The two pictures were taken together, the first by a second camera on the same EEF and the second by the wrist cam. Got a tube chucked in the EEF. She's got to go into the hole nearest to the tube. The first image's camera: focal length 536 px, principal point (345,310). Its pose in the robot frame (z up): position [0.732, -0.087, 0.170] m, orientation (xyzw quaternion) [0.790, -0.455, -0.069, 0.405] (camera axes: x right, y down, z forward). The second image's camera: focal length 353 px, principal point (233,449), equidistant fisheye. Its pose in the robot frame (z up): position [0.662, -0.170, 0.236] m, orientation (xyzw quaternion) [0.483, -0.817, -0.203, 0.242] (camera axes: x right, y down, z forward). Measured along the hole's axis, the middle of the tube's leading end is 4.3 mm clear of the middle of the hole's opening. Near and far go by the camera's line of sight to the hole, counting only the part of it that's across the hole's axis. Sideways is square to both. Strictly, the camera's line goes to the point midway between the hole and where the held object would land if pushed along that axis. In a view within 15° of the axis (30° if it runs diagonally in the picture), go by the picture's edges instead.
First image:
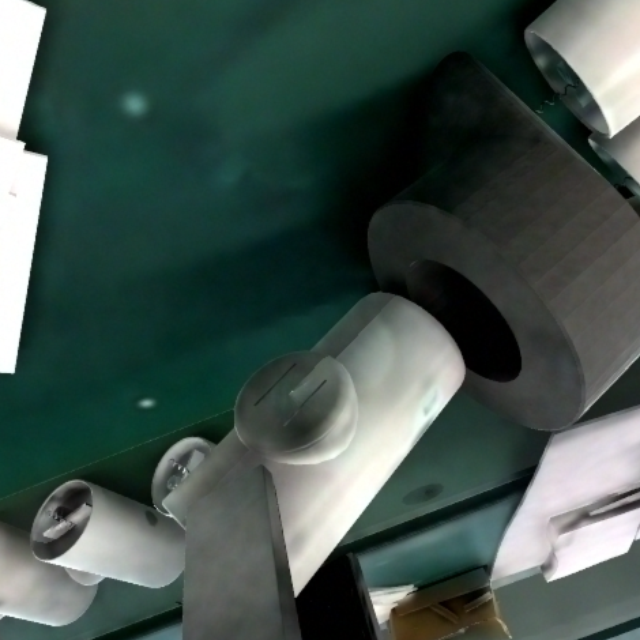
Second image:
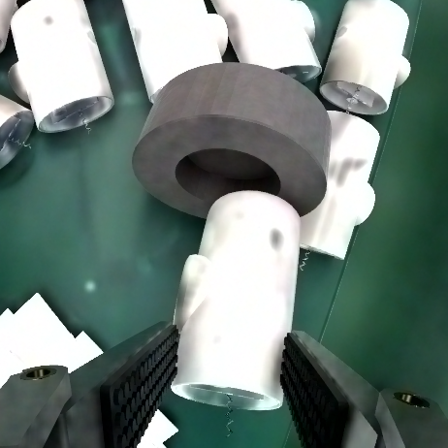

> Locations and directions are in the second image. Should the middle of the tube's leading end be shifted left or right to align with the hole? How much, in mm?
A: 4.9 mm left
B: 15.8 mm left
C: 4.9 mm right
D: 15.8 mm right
B

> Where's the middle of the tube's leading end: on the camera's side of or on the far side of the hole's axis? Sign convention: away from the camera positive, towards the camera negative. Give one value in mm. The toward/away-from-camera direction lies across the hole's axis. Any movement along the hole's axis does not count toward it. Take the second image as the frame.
+22.6

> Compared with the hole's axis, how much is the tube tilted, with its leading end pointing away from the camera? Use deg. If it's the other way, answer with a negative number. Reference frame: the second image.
+10

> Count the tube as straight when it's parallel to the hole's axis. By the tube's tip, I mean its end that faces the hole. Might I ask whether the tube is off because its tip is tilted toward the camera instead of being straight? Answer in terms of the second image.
No

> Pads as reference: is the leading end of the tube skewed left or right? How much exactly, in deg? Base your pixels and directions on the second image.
right, 4°

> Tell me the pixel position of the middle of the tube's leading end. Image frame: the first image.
(413,338)

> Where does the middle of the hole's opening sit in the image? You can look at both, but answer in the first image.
(459,322)

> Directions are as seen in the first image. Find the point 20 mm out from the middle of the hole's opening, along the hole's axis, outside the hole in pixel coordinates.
(411,363)

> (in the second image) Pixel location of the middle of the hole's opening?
(227,180)

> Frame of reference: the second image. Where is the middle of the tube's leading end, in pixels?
(255,218)

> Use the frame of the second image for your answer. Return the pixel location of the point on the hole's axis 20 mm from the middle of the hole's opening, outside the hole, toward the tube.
(219,217)

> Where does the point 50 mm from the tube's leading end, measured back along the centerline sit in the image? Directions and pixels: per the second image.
(240,304)

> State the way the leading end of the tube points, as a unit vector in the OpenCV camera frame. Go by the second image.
[0.15, -0.99, 0.05]

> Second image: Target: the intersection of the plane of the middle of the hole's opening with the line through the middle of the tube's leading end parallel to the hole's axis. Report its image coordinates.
(256,211)

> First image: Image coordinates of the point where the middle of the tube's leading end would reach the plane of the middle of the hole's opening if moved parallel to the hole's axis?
(422,330)
